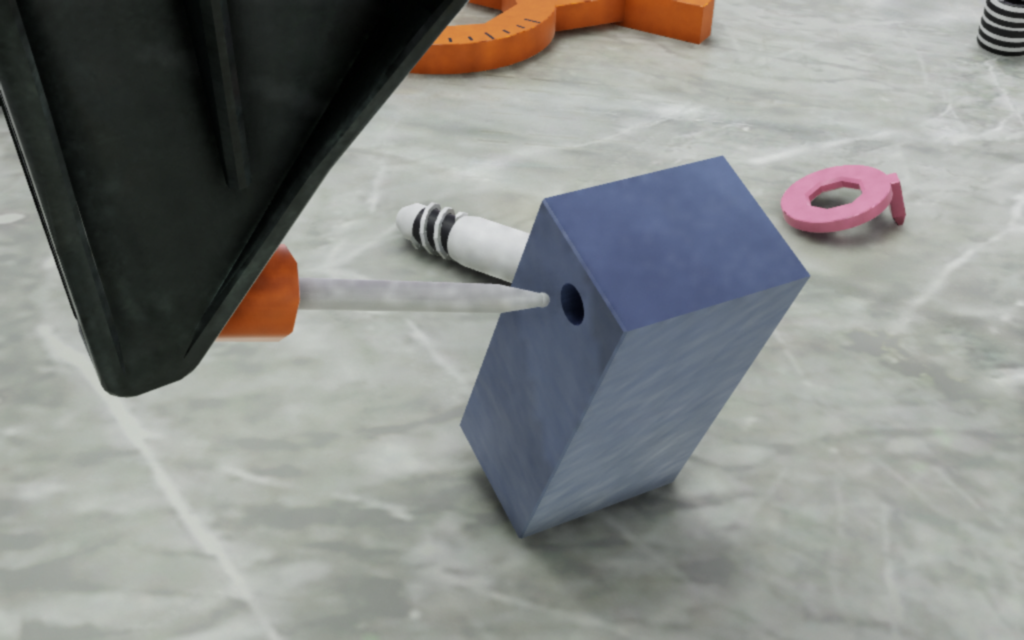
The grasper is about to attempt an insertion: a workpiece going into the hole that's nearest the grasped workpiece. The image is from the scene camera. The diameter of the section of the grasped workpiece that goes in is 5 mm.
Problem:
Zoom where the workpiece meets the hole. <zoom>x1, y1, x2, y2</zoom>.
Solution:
<zoom>380, 170, 620, 410</zoom>
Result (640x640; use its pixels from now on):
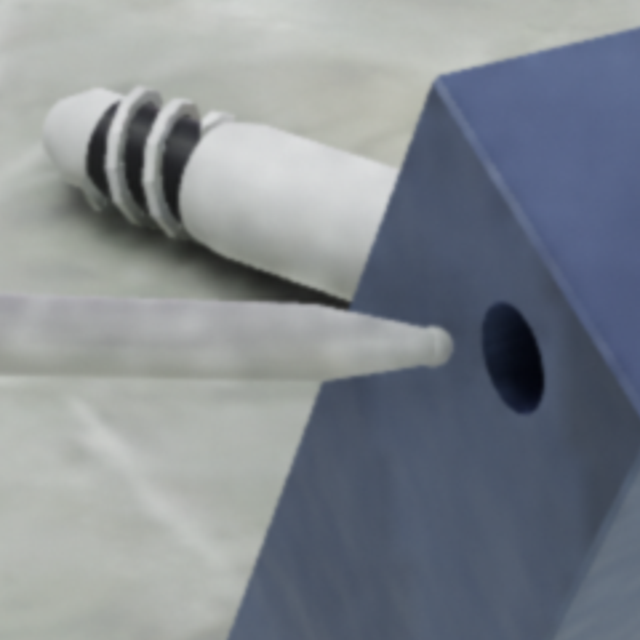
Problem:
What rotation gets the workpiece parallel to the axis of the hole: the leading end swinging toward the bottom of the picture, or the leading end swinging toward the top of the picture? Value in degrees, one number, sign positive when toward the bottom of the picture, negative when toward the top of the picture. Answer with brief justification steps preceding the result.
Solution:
Leading end at [449, 347]
30 mm back along its center line: [30, 336]
If it were straight, that would be at [30, 464]
The difference has a component of 123.2 px toward the top of the picture
At about 16.43 px/mm, that's 123.2 / 16.43 = 7.5 mm
Its back end leans asin(7.5 / 30) = 14° that way, so its leading end points toward the bottom of the picture
Final answer: -14
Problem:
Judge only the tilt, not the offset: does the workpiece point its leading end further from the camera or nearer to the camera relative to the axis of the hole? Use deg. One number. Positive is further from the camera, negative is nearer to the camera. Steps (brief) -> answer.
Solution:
If it were straight, the workpiece would be seen about 63° from end-on
It's seen about 58° from end-on
Its back end leans 63 - 58 = 5° nearer to the camera, so its leading end points further from the camera
Final answer: +5
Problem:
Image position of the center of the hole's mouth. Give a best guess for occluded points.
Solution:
[512, 358]
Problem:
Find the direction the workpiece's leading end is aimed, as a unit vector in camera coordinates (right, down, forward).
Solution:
[0.86, 0.01, 0.51]
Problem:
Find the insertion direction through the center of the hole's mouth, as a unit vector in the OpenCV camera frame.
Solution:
[0.87, -0.25, 0.43]
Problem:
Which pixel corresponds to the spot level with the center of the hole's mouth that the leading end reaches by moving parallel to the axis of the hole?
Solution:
[503, 331]
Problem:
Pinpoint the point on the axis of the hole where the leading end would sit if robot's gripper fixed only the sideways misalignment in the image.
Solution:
[458, 373]
